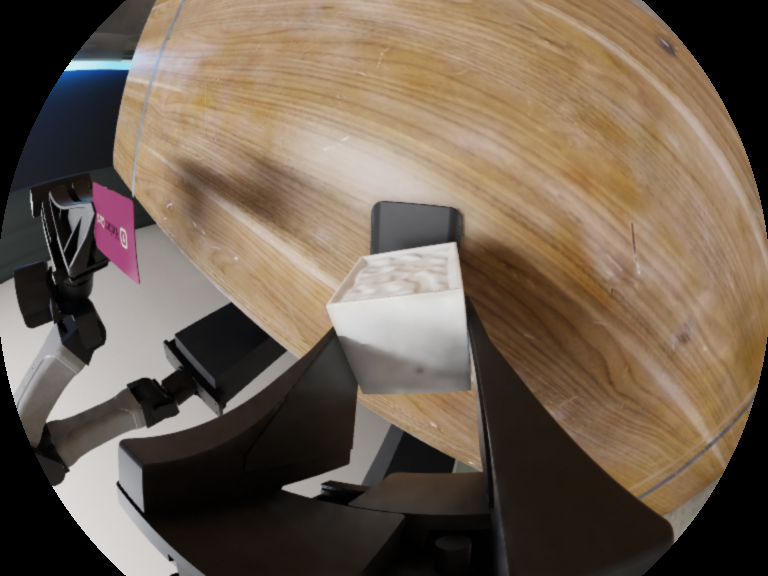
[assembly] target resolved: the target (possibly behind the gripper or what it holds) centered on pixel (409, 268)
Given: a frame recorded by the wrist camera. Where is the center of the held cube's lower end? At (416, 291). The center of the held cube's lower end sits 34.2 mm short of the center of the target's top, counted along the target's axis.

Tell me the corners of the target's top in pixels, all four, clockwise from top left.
(377, 200), (453, 207), (438, 331), (374, 317)

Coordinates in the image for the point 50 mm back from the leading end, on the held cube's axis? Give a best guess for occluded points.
(404, 349)

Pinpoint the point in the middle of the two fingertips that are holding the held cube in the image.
(407, 306)

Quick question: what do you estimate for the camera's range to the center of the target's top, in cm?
18.7 cm

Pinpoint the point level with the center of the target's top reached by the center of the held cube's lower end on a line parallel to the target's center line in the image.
(428, 273)

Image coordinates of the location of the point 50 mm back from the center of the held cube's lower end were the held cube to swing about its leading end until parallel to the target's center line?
(386, 336)

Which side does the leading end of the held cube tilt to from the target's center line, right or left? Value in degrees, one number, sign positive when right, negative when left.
-9

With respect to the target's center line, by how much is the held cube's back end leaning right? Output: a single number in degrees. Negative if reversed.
9

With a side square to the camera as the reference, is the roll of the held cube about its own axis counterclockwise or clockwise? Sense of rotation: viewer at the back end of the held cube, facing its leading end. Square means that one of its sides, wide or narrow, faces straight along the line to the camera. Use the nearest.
counterclockwise

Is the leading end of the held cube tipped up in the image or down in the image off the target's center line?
up

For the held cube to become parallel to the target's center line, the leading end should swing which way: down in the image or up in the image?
down

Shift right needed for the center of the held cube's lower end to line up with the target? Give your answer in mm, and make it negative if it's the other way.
-13.4

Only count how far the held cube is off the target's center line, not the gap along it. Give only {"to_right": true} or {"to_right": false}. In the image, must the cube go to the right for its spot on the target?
{"to_right": false}

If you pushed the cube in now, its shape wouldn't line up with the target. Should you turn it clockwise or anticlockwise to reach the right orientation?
Turn it clockwise.

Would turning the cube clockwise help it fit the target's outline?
Yes.

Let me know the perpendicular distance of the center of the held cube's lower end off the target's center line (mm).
13.6 mm
